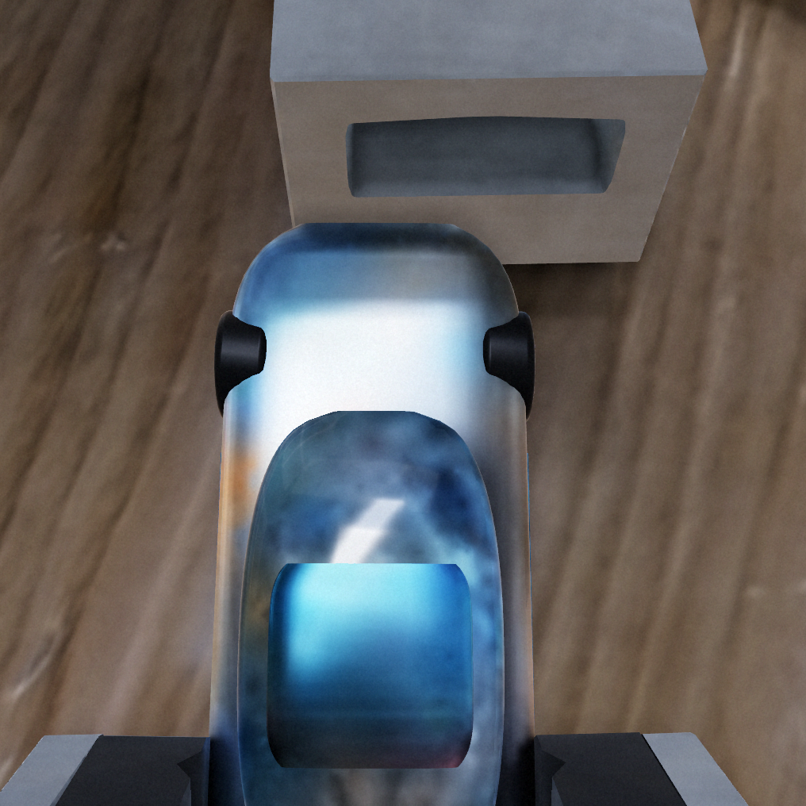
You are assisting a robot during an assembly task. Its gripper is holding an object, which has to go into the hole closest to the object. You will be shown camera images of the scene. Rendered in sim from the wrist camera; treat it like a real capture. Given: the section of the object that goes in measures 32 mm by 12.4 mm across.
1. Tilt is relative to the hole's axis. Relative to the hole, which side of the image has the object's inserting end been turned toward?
Right
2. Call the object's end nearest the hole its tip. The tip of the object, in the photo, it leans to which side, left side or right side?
right
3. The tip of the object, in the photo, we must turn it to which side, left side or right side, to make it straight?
left
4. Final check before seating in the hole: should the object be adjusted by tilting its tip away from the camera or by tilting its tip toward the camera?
It should be adjusted by tilting its tip 17° away from the camera.
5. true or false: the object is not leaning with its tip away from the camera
true
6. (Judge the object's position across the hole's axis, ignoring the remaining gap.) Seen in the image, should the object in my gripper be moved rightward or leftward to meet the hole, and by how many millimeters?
Rightward, 12.4 mm
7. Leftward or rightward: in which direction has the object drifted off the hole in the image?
Leftward
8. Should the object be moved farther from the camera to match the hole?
Yes
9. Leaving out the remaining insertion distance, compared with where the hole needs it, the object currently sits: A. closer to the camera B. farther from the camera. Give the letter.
A
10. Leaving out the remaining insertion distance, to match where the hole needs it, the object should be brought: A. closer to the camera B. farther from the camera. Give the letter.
B
